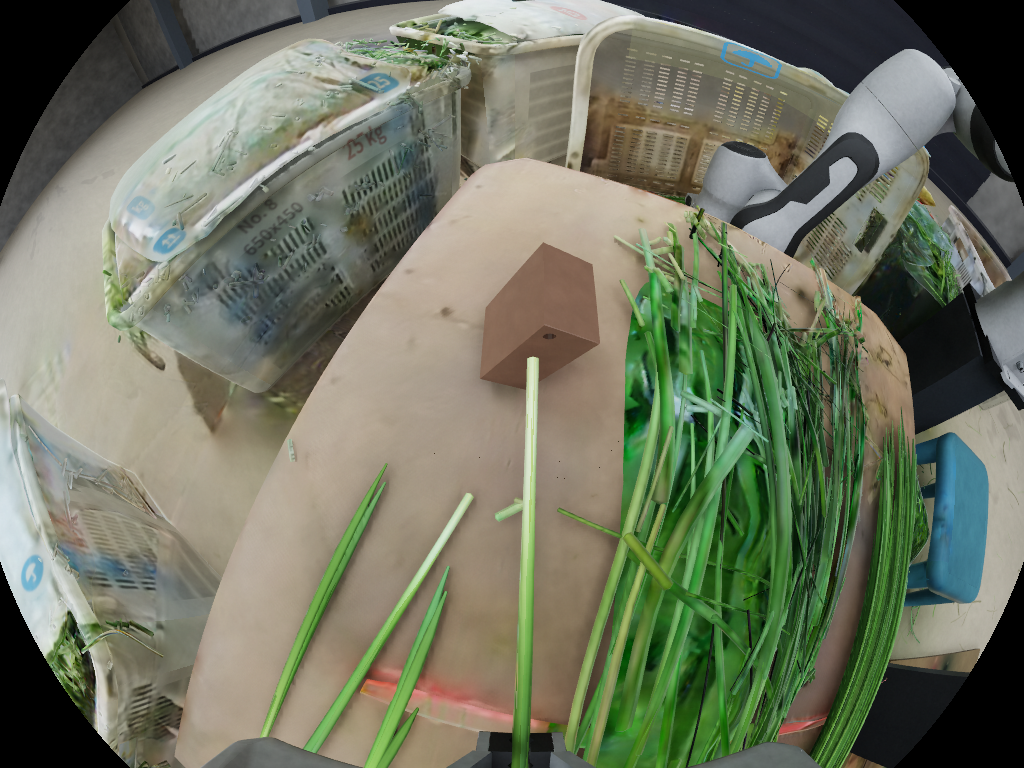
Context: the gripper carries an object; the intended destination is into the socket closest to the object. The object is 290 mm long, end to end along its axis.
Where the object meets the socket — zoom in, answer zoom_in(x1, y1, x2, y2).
zoom_in(450, 320, 590, 460)
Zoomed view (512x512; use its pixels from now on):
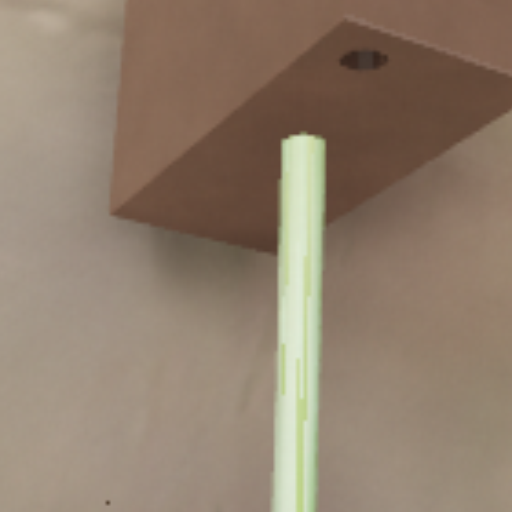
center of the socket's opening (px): (363, 60)
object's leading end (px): (303, 133)
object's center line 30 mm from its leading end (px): (298, 395)
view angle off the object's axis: 70°
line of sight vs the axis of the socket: 60°
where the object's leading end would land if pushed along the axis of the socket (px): (304, 57)
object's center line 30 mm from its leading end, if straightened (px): (299, 387)
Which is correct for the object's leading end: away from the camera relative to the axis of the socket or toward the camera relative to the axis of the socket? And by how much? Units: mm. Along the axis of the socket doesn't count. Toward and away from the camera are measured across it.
toward, 1 mm
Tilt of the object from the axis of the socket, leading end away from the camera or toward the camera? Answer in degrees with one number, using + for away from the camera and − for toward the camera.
-7
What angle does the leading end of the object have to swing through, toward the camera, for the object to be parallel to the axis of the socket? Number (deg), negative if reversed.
-7
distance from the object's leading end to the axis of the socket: 7 mm
